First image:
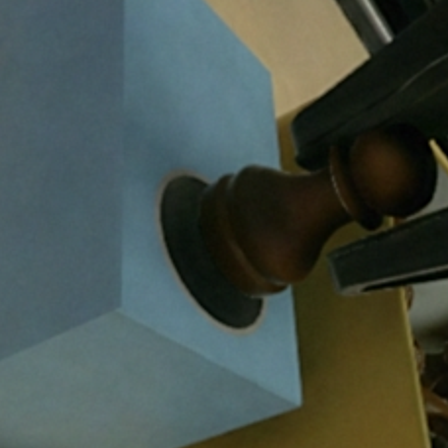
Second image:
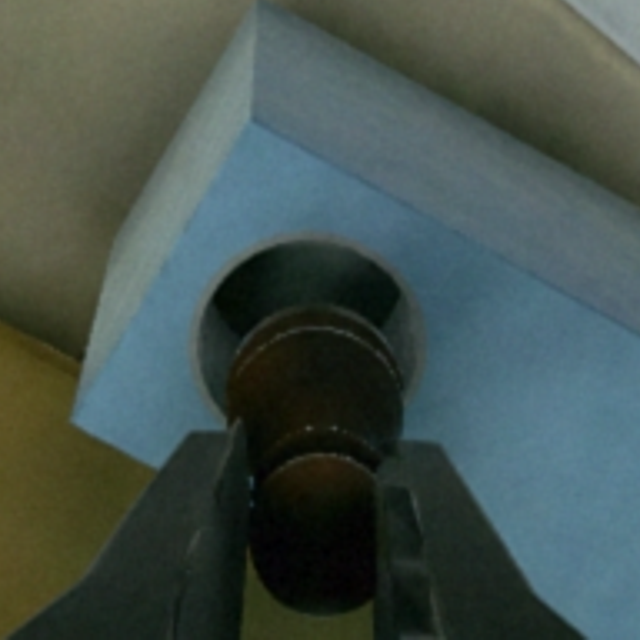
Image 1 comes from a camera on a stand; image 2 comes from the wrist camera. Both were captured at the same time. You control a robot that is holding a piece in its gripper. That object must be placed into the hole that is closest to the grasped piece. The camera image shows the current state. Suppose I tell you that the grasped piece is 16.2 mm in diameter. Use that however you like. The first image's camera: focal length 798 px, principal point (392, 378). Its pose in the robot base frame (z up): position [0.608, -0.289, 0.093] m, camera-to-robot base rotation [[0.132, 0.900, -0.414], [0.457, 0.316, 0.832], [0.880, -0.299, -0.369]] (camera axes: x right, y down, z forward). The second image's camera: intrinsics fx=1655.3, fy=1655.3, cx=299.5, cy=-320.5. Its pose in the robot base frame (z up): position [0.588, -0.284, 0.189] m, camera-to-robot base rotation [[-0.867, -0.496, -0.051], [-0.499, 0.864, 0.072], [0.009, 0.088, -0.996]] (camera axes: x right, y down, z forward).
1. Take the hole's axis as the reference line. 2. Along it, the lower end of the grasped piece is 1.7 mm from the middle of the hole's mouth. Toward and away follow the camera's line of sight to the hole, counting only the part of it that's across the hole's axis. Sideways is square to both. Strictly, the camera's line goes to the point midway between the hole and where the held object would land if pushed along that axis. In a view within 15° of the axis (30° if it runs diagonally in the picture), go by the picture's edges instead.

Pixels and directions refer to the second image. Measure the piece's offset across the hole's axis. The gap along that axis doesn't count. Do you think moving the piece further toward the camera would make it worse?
No
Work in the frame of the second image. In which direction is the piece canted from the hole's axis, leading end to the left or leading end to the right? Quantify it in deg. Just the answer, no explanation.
left, 1°
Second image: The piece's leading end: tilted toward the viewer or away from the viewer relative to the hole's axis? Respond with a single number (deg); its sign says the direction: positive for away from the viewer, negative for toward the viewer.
0
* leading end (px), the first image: (235, 243)
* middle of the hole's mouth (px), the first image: (216, 252)
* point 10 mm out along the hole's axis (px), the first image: (281, 223)
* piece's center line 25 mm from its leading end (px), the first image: (405, 163)
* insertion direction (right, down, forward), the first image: [-0.88, 0.30, 0.37]
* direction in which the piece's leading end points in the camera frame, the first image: [-0.88, 0.31, 0.37]
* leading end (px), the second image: (313, 380)
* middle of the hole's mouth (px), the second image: (307, 346)
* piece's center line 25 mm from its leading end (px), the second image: (323, 545)
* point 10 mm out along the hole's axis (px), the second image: (309, 402)
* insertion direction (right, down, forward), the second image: [-0.01, -0.09, 1.00]
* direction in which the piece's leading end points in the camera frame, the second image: [-0.02, -0.09, 1.00]
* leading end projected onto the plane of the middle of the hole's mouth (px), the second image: (313, 371)
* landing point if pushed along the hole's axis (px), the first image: (224, 248)
